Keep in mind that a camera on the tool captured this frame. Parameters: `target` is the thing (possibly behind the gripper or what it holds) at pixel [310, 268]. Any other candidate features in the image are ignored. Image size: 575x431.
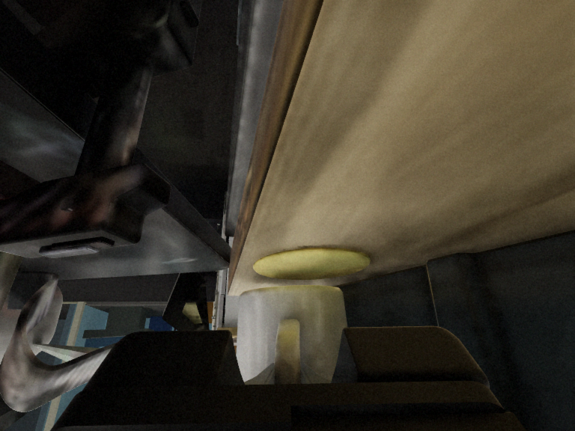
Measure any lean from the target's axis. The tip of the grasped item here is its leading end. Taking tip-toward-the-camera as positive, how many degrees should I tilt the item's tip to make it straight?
-4 degrees
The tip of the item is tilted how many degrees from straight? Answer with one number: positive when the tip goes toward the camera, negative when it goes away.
+4°
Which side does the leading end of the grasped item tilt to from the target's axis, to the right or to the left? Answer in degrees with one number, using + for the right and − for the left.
0
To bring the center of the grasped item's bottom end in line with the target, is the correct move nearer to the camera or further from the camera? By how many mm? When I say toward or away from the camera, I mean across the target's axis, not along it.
Unclear from this view: somewhere between 33.0 mm nearer and 22.0 mm nearer. I'd look again from closer, or from another side.
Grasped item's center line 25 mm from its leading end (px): (292, 328)
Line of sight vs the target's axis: 76 degrees
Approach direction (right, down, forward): [-0.04, -0.91, 0.42]
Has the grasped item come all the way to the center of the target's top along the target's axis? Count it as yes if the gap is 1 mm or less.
No
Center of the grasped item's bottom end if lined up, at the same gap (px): (311, 281)
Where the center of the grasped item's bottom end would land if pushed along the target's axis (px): (290, 279)
